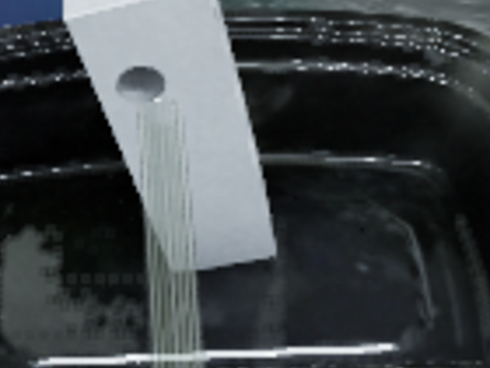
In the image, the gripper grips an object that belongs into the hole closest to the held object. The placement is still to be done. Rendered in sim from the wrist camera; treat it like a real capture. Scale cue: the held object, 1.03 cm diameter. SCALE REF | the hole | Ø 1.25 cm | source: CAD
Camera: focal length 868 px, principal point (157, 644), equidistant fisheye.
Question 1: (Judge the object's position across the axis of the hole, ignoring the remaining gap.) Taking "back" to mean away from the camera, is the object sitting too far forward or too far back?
too far forward

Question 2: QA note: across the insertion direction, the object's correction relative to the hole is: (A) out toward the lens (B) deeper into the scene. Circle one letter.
B

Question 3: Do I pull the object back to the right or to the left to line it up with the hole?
left
